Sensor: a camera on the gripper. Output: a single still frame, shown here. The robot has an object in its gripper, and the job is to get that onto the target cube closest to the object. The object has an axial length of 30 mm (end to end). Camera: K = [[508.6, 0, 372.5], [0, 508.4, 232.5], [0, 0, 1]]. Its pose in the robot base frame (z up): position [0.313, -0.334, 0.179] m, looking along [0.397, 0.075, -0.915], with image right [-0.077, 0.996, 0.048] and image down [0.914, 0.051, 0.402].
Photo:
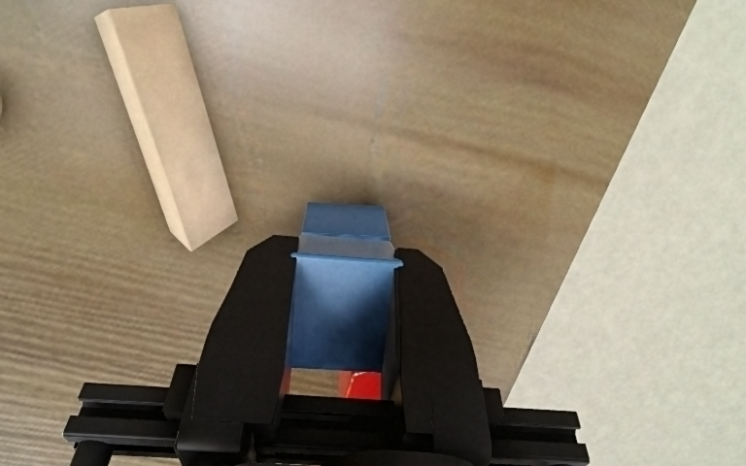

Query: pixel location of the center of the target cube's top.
[343, 275]

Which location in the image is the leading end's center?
[341, 284]

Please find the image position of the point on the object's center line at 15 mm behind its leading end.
[342, 298]

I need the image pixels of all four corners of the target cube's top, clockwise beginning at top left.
[300, 231], [390, 236], [383, 314], [299, 311]

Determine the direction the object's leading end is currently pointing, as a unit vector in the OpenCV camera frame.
[-0.07, -0.15, 0.99]

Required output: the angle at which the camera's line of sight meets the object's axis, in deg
14

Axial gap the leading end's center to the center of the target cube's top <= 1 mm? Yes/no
No

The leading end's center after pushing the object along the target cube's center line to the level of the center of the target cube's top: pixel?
[342, 256]

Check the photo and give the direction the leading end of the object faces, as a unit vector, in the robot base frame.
[0.26, 0.00, -0.97]

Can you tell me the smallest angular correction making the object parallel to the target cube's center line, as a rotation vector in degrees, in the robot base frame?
[0, 15, 0]

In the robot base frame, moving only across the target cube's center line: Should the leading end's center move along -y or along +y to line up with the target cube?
+y

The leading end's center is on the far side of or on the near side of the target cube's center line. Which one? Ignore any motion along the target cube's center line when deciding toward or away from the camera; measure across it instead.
Near side

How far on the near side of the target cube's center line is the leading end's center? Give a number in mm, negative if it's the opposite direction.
+6.8

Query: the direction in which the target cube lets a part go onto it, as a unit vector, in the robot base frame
[0.00, 0.00, -1.00]

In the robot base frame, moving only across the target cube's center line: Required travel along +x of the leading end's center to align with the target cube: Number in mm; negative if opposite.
+6.8

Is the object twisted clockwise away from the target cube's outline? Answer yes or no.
Yes

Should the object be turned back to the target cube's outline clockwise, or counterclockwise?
counterclockwise

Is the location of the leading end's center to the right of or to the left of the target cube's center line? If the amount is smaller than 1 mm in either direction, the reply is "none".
none

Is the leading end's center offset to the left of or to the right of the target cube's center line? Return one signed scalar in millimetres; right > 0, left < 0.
-0.5

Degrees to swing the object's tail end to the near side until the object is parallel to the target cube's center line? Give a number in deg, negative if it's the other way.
-15

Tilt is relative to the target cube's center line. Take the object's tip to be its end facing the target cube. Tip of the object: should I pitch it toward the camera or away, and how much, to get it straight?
Toward, 15°

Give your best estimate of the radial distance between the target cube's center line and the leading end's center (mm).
6.8

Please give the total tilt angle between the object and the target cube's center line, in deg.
15
